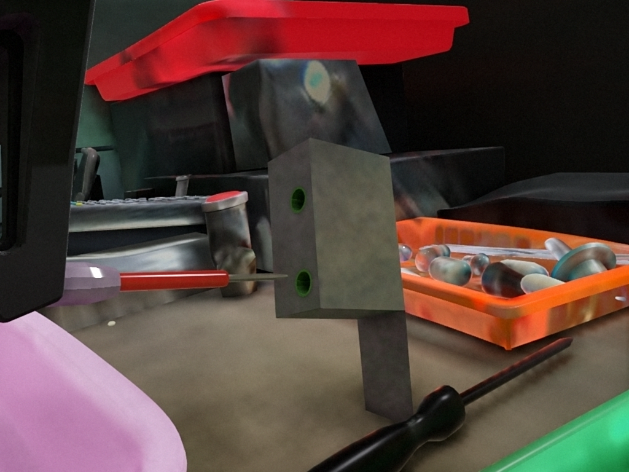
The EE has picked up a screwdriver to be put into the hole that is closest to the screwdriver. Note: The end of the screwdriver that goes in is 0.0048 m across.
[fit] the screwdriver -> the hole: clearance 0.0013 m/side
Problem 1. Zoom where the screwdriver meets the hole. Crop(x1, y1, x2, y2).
crop(190, 220, 310, 340)
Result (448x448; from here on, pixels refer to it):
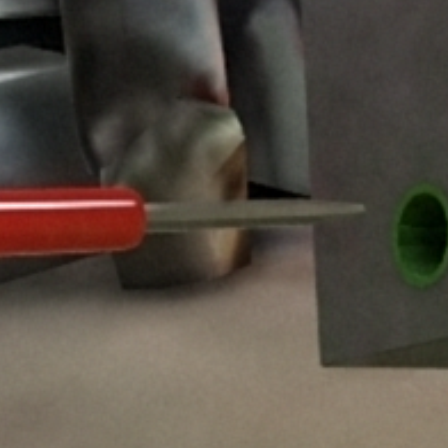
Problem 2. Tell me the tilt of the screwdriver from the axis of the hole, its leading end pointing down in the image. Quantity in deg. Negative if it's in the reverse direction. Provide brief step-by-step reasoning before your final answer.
Leading end at [361, 210]
30 mm back along its center line: [38, 222]
If it were straight, that would be at [38, 189]
The difference has a component of 32.6 px down in the image
At about 13.34 px/mm, that's 32.6 / 13.34 = 2.4 mm
Its back end leans asin(2.4 / 30) = 5° that way, so its leading end points up in the image
So: -5
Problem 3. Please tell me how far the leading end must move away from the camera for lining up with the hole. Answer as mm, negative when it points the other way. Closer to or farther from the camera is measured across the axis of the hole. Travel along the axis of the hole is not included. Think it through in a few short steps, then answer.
Leading end at [361, 210], hole at [422, 235]
Gap along the axis ≈ 6.1 mm
Pushed straight in, it lands at [419, 214]
Its miss has a component of 4.2 px farther from the camera
Scale that way ≈ 7.02 px/mm
Offset = 4.2 / 7.02 = 0.6 mm
So: -0.6
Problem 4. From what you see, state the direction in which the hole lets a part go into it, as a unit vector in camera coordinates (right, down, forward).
[0.79, 0.09, 0.61]
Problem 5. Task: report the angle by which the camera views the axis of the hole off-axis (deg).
53 degrees
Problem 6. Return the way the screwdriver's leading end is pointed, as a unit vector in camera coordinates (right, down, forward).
[0.78, 0.01, 0.62]
